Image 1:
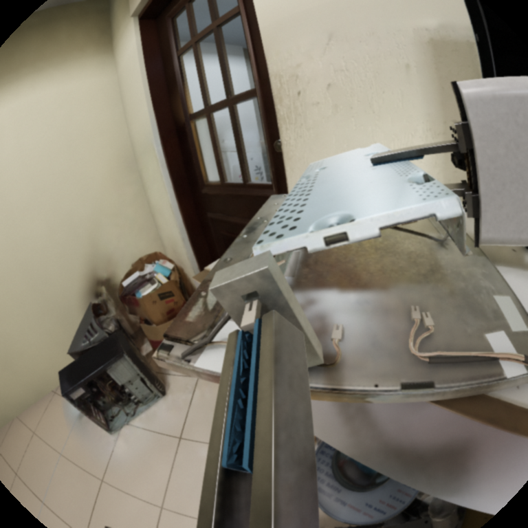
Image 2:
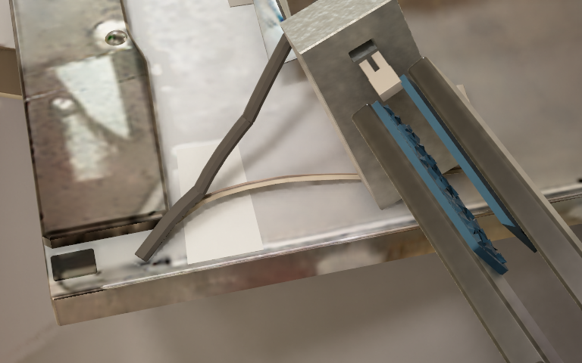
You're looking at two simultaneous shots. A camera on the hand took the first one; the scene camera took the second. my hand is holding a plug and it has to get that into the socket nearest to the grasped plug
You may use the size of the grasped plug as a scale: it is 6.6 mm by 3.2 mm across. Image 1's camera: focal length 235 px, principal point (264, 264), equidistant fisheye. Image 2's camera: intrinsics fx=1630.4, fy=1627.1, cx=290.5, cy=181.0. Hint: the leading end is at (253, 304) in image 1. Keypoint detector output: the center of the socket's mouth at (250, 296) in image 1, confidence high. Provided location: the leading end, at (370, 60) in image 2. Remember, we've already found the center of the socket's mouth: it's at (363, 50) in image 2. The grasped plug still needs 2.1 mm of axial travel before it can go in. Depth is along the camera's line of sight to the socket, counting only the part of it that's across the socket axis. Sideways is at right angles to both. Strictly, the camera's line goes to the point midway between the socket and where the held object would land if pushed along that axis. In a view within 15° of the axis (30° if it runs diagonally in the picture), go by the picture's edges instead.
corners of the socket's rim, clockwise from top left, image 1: (240, 296), (256, 290), (261, 297), (245, 302)
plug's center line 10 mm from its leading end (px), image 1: (250, 321)
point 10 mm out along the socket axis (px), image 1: (247, 313)
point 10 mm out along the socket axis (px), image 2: (380, 73)
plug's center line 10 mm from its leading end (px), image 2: (387, 84)
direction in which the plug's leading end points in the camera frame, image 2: [-0.38, -0.64, 0.67]
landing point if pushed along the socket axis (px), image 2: (367, 55)
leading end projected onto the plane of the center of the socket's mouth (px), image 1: (254, 300)

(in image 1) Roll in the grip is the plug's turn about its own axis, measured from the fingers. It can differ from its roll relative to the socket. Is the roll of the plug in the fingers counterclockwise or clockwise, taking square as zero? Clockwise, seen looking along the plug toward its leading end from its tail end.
clockwise

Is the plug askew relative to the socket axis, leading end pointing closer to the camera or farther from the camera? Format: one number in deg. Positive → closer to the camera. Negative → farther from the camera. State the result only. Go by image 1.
0

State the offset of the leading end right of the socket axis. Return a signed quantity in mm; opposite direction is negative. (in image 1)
2

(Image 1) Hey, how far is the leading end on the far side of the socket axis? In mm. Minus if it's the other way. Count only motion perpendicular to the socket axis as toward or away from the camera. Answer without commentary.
2

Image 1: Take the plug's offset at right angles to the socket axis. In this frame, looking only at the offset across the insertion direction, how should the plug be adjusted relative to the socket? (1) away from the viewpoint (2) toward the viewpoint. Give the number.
2

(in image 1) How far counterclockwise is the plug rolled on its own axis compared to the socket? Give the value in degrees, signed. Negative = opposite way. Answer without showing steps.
6

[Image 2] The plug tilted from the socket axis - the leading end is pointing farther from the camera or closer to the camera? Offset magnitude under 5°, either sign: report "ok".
ok
